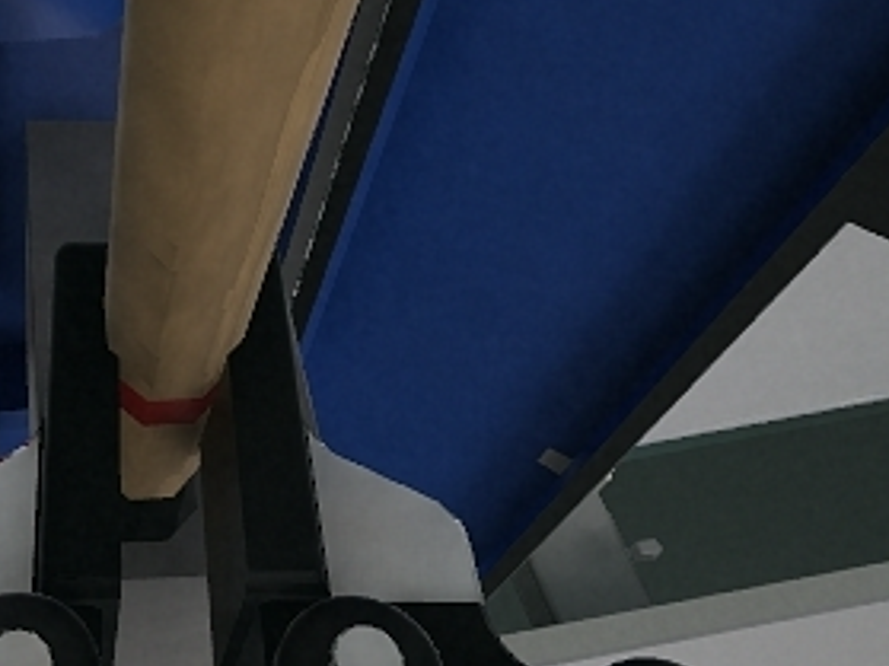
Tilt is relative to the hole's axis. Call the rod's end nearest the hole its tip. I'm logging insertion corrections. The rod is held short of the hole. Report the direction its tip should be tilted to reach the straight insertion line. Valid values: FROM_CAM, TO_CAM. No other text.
TO_CAM
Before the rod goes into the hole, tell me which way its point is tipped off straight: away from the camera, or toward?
Away
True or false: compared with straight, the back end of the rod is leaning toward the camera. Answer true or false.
true
